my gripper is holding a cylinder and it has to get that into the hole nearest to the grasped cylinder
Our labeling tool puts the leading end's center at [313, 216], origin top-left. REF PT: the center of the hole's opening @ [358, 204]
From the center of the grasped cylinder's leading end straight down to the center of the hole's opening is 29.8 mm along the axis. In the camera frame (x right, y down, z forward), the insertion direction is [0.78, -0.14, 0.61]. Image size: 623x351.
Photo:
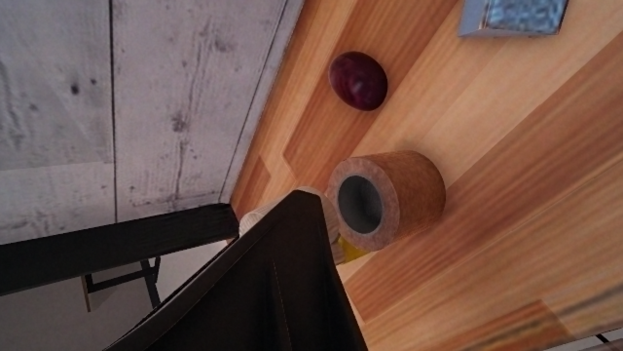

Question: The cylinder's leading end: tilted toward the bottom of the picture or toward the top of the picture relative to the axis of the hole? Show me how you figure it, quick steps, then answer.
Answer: Leading end at [313, 216]
10 mm back along its center line: [298, 225]
If it were straight, that would be at [294, 221]
The difference has a component of 5.0 px toward the bottom of the picture
At about 2.4 px/mm, that's 5.0 / 2.4 = 2.1 mm
Its back end leans asin(2.1 / 10) = 12° that way, so its leading end points toward the top of the picture
So: Up
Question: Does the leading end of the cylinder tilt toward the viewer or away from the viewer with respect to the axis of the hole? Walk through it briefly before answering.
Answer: If it were straight, the cylinder would be seen about 54° from end-on
It's seen about 47° from end-on
Its back end leans 54 - 47 = 7° toward the viewer, so its leading end points away from the viewer
So: Away
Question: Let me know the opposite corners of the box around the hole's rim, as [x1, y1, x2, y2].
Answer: [338, 175, 382, 233]
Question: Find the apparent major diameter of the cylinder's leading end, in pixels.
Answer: 64 px
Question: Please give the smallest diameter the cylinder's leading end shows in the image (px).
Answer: 43 px
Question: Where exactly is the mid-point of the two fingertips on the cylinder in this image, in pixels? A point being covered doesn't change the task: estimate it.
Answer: [284, 208]
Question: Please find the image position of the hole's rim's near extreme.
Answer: [380, 198]
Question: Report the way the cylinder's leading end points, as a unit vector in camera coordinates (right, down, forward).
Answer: [0.62, -0.30, 0.72]
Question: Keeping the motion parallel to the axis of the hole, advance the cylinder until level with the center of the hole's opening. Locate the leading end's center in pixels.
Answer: [359, 203]
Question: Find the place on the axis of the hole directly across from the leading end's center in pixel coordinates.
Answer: [312, 217]
